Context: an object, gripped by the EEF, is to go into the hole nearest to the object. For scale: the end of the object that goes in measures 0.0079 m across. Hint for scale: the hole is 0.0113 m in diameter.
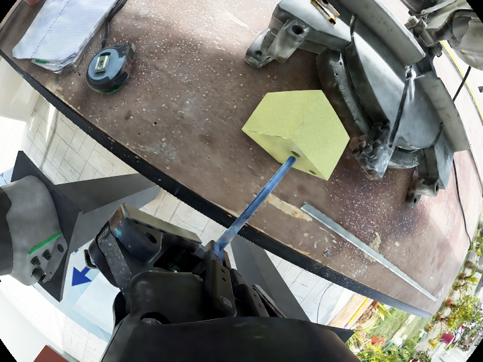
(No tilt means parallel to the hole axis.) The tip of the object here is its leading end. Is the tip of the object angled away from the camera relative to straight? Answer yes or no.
yes
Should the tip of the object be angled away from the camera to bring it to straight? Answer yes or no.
no
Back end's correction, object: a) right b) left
a
